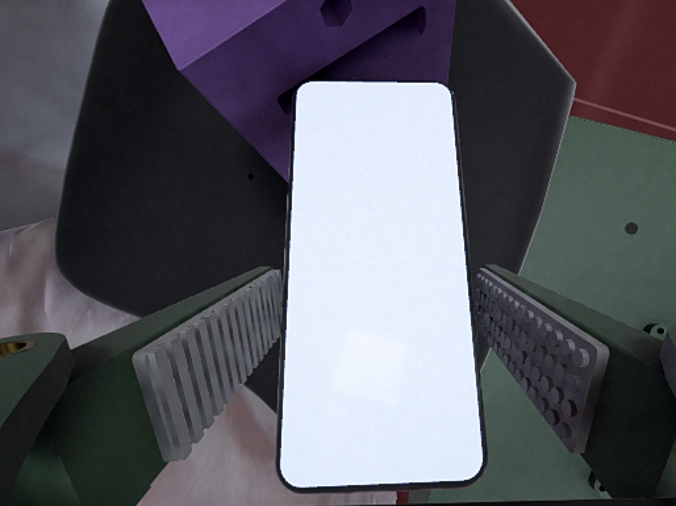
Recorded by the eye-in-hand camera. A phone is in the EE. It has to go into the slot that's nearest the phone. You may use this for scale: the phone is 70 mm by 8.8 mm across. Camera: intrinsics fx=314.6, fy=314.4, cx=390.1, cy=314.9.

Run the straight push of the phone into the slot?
No. Swing the phone's tail end 21.8 degrees to the right and 17.4 degrees away from the viewer, pivoting on its leading end. Turn it 11.1 degrees anticlockwise, as seen from its tail end. Move the phone 3.8 mm to the left. Then push it straight in.

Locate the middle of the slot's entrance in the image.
(352, 64)

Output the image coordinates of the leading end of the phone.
(374, 86)

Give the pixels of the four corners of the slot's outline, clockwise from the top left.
(274, 98), (425, 2), (425, 32), (288, 118)

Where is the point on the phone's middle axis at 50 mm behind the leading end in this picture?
(376, 185)

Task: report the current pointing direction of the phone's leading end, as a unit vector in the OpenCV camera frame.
[-0.03, -0.97, 0.22]

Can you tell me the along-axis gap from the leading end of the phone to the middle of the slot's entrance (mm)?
14.9 mm

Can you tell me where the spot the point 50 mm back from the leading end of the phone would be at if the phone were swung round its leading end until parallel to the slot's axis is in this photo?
(428, 181)

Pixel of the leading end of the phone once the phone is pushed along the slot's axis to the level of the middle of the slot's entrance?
(358, 58)
